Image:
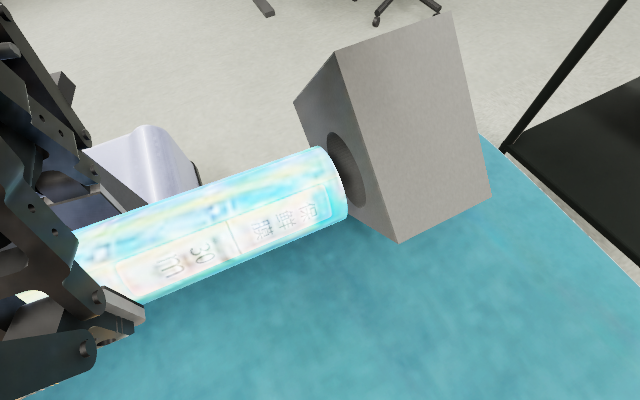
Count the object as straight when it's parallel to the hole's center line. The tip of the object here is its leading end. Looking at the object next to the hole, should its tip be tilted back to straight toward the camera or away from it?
Its tip should be tilted back toward the camera.
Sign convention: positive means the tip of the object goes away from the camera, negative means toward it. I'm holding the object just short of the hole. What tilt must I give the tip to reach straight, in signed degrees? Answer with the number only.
-3.5
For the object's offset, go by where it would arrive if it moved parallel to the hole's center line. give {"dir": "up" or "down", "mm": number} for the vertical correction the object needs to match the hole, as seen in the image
{"dir": "up", "mm": 3}
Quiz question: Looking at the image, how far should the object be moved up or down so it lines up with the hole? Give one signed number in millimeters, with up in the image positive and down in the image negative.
+3 mm
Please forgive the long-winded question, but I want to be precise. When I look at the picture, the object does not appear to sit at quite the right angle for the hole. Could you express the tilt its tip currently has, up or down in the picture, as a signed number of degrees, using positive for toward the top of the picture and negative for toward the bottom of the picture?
-2.6°
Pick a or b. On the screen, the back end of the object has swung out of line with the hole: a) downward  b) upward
b
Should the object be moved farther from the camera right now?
No
